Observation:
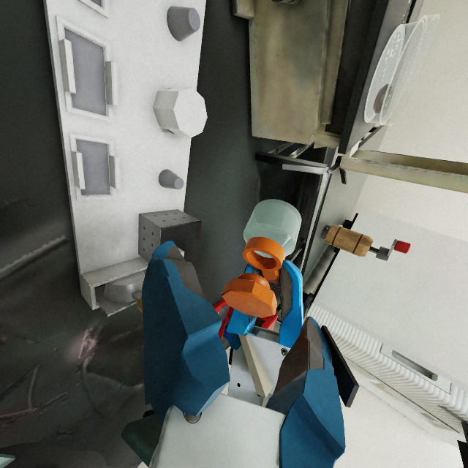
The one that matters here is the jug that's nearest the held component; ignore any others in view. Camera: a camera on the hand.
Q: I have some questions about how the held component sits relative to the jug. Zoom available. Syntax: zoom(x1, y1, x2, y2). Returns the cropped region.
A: zoom(220, 220, 320, 320)
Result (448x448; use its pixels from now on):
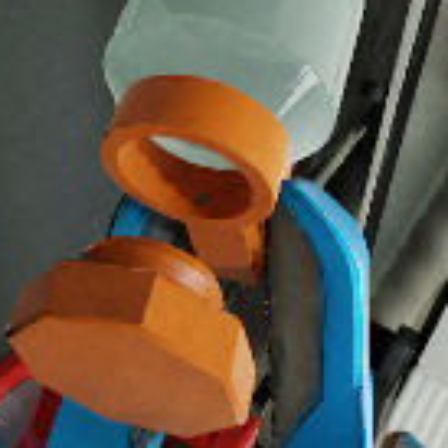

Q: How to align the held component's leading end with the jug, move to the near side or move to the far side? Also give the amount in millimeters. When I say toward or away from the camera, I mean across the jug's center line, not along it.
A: 2 mm to the far side

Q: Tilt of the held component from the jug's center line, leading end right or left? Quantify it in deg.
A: 3° left
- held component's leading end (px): (152, 274)
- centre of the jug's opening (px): (183, 179)
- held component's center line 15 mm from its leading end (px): (132, 341)
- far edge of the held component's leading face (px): (142, 303)
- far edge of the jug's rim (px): (173, 210)
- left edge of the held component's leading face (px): (85, 250)
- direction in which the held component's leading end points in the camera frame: [0.32, -0.71, 0.62]
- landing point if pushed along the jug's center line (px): (187, 176)
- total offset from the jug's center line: 2 mm
